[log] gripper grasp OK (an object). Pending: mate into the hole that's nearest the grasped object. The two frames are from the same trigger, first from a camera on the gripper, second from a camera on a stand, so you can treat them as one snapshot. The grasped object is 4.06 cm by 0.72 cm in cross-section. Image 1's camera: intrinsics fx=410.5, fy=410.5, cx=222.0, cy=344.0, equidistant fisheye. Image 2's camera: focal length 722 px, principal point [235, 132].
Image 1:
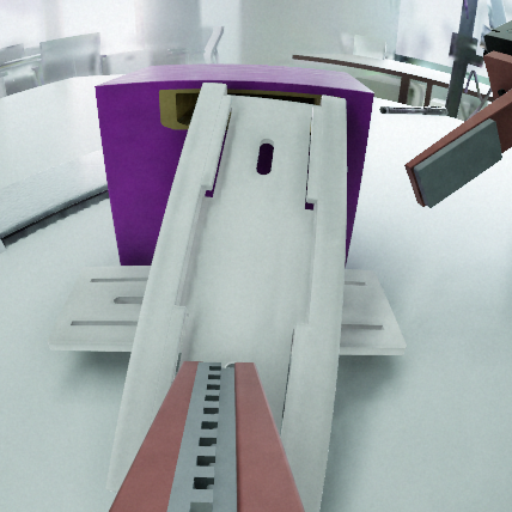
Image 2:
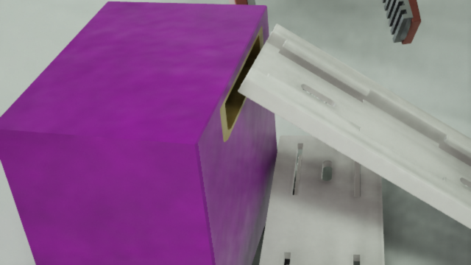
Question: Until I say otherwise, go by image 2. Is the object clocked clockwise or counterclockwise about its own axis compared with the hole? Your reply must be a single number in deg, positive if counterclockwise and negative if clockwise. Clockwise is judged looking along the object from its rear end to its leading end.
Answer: -3

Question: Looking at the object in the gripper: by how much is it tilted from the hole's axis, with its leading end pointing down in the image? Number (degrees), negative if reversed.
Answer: -28

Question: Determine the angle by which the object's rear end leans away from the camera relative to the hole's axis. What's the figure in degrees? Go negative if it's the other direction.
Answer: 14

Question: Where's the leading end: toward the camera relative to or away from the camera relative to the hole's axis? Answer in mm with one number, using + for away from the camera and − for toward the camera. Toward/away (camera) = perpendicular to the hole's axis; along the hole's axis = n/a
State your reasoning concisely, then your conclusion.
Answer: Leading end at [257, 55], hole at [244, 81]
Gap along the axis ≈ 3.1 mm
Pushed straight in, it lands at [248, 55]
Its miss has a component of 2.7 px away from the camera
Scale that way ≈ 0.77 px/mm
Offset = 2.7 / 0.77 = 3.5 mm
Final answer: 3.5

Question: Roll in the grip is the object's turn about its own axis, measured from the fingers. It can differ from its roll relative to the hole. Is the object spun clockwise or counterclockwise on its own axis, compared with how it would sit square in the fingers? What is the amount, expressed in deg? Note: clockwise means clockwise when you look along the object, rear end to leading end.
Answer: counterclockwise, 2 deg
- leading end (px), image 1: [273, 96]
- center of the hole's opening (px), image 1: [248, 110]
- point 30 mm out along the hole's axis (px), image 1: [238, 134]
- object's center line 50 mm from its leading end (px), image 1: [252, 240]
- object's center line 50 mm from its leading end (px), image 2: [390, 134]
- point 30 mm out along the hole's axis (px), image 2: [338, 86]
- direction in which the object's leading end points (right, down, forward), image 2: [-0.86, -0.51, -0.03]
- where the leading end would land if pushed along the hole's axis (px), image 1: [274, 94]
